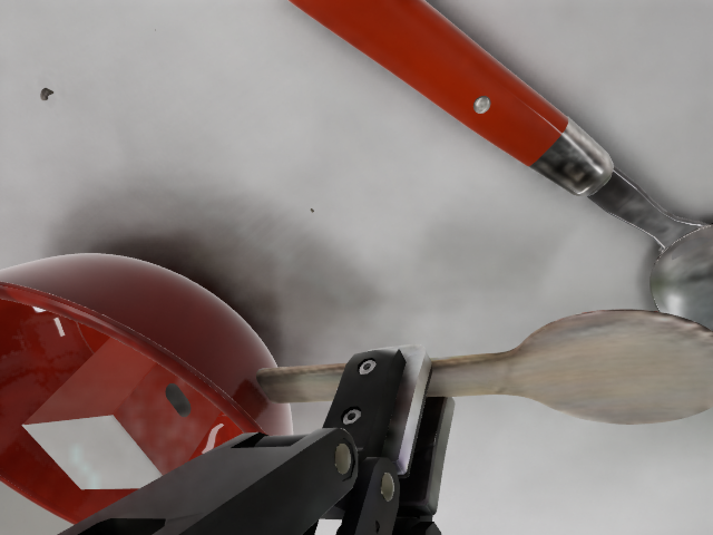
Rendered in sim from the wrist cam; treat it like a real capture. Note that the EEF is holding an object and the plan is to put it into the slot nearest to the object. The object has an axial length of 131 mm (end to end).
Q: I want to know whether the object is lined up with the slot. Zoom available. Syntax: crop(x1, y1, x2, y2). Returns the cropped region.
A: crop(90, 225, 400, 535)
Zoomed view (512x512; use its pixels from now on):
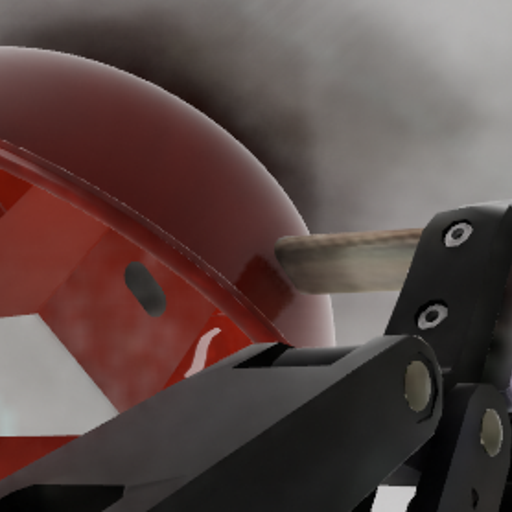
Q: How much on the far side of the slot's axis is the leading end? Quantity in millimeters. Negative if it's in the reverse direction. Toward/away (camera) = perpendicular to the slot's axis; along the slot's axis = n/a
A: -3.4
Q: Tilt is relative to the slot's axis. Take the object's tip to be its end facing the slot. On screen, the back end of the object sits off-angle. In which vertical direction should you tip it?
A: Up
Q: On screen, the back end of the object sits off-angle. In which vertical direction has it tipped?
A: Down
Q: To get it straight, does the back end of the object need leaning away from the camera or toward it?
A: Away from the camera
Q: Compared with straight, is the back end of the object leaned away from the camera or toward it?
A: Toward the camera
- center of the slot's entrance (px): [145, 289]
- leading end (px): [290, 266]
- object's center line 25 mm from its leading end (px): [391, 261]
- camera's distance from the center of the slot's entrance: 22.7 cm
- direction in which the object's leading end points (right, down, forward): [-0.83, 0.15, 0.54]
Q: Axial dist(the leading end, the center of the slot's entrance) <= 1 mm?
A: no
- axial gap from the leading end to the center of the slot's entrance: 44.5 mm
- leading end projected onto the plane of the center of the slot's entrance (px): [134, 286]
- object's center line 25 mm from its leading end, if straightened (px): [395, 253]
